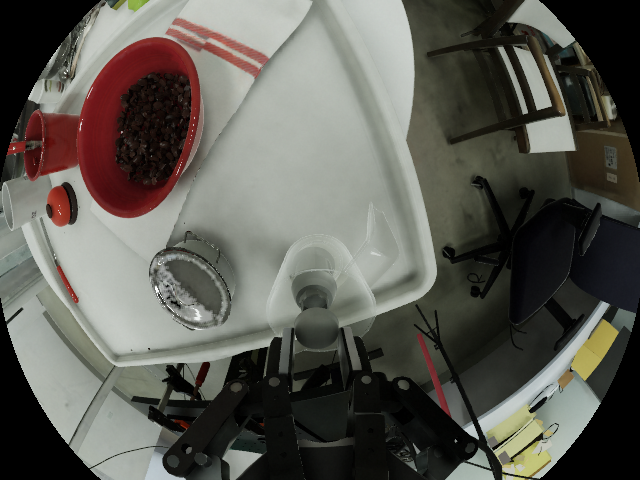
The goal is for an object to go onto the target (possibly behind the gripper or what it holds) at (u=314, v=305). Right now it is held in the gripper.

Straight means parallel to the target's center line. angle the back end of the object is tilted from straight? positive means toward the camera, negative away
+8°
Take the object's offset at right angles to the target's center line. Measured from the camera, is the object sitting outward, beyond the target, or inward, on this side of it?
Inward
